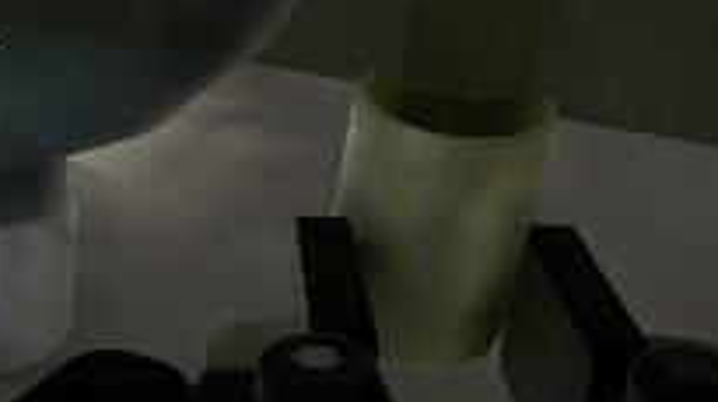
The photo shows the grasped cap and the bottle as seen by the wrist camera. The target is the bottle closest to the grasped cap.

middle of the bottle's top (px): [460, 75]
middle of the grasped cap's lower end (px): [457, 95]
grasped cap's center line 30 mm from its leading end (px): [419, 293]
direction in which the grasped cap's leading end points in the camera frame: [0.04, -0.82, -0.57]
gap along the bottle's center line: 3 mm
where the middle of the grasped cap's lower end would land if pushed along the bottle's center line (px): [460, 74]
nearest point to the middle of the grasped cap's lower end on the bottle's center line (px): [457, 96]
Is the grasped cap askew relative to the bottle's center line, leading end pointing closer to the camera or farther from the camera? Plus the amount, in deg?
closer, 9°
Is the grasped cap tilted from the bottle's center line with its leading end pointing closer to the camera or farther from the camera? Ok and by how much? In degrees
closer, 9°
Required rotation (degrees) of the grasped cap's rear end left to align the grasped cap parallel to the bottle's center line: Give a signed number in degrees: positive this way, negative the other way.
-2
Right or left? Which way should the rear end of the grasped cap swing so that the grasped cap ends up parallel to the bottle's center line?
right
